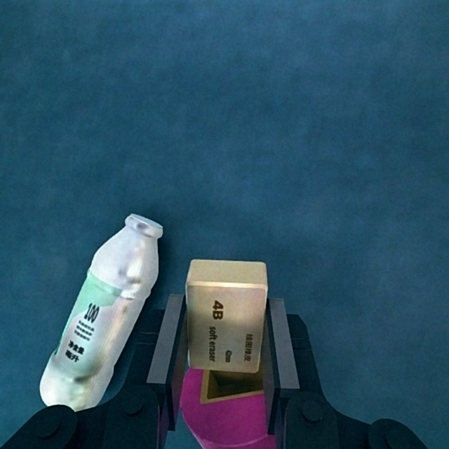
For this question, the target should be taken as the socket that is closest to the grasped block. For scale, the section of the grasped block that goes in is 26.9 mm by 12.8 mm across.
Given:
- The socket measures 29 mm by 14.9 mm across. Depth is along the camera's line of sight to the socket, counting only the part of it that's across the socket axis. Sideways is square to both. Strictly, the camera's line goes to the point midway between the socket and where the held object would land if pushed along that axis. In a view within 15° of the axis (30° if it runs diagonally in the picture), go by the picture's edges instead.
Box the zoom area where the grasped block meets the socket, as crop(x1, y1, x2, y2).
crop(110, 199, 360, 449)
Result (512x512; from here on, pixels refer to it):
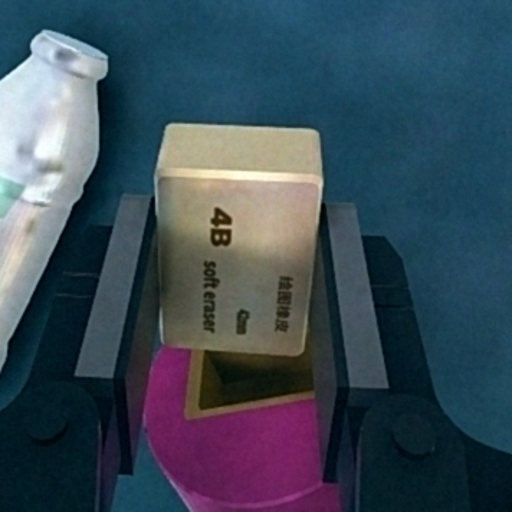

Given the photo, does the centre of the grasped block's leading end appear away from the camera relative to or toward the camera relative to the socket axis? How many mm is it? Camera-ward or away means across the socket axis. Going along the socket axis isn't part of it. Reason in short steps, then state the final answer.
Leading end at (234, 327), socket at (264, 366)
Gap along the axis ≈ 18.9 mm
Pushed straight in, it lands at (264, 386)
Its miss has a component of 16.9 px toward the camera
Scale that way ≈ 3.98 px/mm
Offset = 16.9 / 3.98 = 4.2 mm
So: 4.2 mm toward

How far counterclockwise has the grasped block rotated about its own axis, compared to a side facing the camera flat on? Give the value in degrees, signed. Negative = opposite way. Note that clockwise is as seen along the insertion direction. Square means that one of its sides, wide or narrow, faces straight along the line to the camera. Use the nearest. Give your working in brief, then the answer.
Across its leading end, its midline runs from (166, 323) to (302, 330)
Square to the camera, that would run from (165, 325) to (302, 328)
So it's rolled about 2° clockwise
So: -2

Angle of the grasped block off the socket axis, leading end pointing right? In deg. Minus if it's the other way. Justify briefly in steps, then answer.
Leading end at (234, 327)
30 mm back along its center line: (236, 211)
If it were straight, that would be at (176, 215)
The difference has a component of 54.3 px right
At about 5.79 px/mm, that's 54.3 / 5.79 = 9.4 mm
Its tail end leans asin(9.4 / 30) = 18° that way, so its leading end points left
So: -18

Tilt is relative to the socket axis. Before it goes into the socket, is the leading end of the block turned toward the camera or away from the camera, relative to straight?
away

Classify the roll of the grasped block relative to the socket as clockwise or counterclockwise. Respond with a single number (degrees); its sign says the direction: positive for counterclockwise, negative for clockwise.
0

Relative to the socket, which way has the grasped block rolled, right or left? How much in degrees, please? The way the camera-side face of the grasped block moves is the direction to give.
0 degrees

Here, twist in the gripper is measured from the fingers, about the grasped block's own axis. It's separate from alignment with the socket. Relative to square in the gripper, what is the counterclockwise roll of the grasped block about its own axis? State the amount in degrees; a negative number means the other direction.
-1
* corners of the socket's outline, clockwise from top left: (204, 349), (328, 324), (333, 387), (197, 411)
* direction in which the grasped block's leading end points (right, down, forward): [-0.01, 0.86, 0.51]
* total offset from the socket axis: 4.6 mm
